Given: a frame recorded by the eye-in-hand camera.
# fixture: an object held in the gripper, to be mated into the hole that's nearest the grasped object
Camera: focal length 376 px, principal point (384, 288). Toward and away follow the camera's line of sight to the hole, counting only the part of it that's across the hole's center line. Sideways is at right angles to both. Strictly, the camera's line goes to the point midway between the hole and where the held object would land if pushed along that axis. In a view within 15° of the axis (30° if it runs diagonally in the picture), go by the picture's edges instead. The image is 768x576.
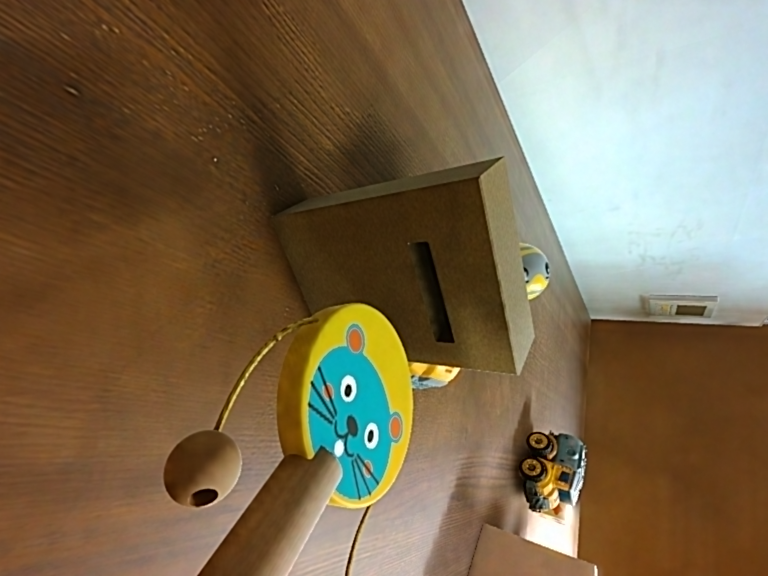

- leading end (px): (391, 343)
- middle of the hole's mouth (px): (432, 295)
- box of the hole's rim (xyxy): [406, 241, 455, 343]
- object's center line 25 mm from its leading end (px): (357, 396)
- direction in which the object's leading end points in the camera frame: [0.38, -0.46, 0.80]
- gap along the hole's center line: 27.9 mm
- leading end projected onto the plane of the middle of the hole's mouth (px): (427, 300)
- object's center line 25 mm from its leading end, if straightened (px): (347, 396)
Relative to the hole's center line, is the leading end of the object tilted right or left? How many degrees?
5° left
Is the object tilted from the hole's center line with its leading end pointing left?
yes
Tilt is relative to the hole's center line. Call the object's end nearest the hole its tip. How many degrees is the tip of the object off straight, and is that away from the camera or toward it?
7°, away from the camera
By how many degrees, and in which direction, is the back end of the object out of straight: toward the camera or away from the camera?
7°, toward the camera
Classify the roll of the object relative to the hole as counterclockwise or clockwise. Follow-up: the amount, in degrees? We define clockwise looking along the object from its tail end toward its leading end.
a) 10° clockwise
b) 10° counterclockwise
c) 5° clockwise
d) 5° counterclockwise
d
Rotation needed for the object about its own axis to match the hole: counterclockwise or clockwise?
clockwise
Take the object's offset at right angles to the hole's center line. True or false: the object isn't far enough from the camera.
False
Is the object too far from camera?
Yes
